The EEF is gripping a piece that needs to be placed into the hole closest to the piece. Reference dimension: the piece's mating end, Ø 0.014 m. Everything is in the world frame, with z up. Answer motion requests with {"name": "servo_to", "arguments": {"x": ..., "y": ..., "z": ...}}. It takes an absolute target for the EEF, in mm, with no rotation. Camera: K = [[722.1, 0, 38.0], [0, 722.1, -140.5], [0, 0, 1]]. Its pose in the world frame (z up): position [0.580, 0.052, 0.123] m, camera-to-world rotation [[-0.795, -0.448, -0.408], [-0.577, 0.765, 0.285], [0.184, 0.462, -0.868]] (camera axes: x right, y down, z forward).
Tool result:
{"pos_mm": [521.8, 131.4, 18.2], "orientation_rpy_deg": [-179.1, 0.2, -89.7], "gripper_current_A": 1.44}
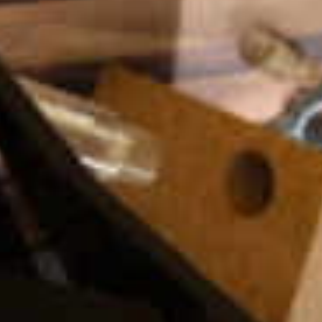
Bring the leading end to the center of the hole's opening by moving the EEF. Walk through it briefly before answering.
Now at [521.8, 131.4, 18.2]
Move by [-29.8, -3.6, -0.8]
x: 521.8 - 29.8 = 492.0
y: 131.4 - 3.6 = 127.8
z: 18.2 - 0.8 = 17.4
So: {"name": "servo_to", "arguments": {"x": 492.0, "y": 127.8, "z": 17.4}}
